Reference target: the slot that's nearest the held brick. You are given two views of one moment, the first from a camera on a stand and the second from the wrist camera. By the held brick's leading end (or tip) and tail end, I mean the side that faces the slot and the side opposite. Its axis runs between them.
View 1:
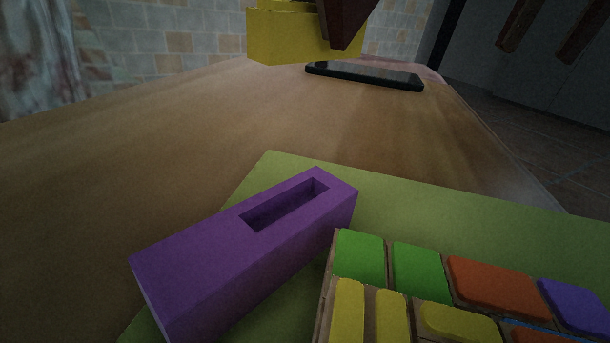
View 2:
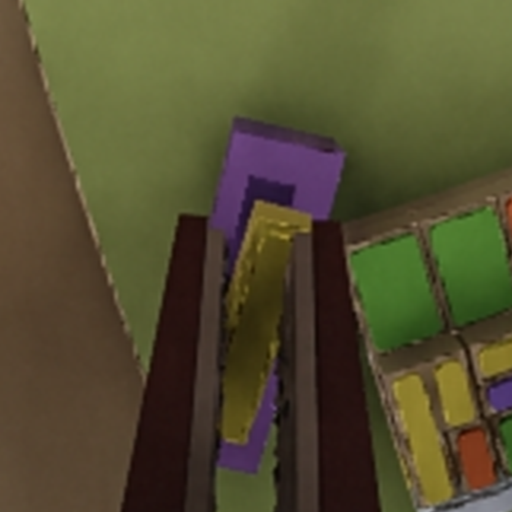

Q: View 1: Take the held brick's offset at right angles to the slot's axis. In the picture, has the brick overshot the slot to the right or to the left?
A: It has overshot to the right.
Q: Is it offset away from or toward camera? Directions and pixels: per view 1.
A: Away
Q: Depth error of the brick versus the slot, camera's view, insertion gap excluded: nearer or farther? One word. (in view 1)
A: farther
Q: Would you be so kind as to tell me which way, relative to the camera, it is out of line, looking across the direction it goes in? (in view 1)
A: Away from the camera
